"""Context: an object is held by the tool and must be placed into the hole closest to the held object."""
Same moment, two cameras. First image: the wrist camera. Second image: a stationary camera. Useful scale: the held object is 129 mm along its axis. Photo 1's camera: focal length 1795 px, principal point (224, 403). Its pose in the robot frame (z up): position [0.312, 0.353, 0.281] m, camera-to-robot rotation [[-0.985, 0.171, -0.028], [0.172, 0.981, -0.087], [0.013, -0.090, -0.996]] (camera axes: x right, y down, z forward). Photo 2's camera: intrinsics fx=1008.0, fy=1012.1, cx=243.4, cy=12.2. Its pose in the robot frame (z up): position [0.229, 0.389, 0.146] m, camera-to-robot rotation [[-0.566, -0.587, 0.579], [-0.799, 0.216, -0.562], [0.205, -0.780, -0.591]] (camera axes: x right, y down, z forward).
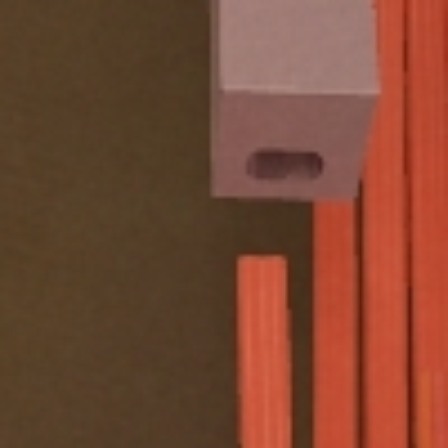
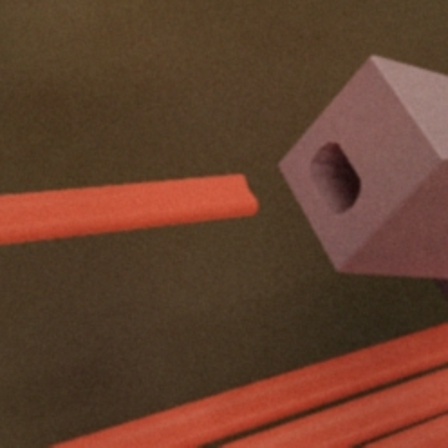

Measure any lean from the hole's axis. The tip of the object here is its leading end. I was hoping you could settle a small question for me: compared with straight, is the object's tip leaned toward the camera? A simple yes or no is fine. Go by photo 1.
Yes

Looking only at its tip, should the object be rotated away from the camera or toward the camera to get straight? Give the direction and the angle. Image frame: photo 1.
Away from the camera, 14°

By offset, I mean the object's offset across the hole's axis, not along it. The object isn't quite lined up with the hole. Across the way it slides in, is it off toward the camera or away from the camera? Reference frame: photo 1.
away

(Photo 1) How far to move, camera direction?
7.8 mm toward the camera.
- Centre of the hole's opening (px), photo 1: (284, 165)
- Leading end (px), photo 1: (261, 259)
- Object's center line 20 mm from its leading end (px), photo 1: (265, 402)
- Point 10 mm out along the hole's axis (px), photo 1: (286, 227)
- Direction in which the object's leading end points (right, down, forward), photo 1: [-0.02, -0.96, 0.26]
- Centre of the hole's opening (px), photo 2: (334, 177)
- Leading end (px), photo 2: (246, 194)
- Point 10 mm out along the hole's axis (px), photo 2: (286, 170)
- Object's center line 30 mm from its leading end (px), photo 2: (49, 214)
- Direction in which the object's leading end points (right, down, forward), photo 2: [0.83, 0.02, 0.56]
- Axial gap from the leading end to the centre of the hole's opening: 9.8 mm
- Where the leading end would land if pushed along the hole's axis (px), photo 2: (294, 200)
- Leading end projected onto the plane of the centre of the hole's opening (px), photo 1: (260, 200)
